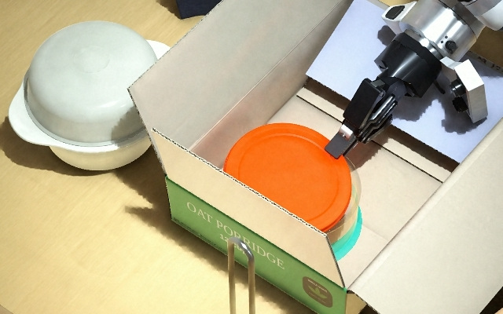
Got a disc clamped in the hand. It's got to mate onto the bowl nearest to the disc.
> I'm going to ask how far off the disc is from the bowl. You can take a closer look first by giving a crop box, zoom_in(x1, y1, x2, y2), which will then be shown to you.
zoom_in(160, 70, 390, 300)
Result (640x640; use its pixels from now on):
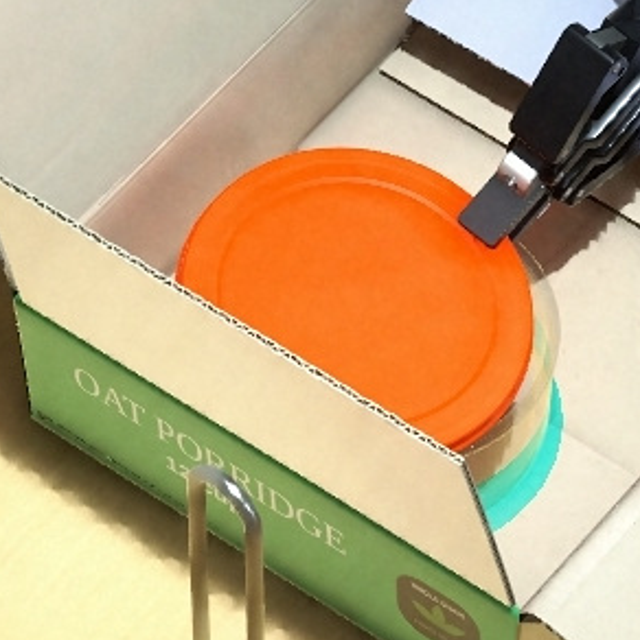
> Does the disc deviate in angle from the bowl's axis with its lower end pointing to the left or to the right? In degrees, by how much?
10° left
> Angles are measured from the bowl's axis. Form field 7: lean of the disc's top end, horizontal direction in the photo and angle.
Right, 10°
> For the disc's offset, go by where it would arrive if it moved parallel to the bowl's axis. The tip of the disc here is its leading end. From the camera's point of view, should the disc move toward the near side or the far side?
Toward the far side.
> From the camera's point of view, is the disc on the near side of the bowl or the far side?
The near side.
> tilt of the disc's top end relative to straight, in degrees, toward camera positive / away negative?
+7°
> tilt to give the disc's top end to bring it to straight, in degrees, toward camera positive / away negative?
-7°
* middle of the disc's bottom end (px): (354, 310)
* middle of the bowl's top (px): (391, 325)
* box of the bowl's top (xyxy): [223, 193, 559, 463]
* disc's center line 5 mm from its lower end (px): (356, 304)
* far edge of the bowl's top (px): (391, 192)
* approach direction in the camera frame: [0.02, 0.61, 0.80]
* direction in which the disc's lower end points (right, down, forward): [-0.16, 0.49, 0.86]
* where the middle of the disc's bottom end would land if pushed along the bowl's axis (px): (354, 335)
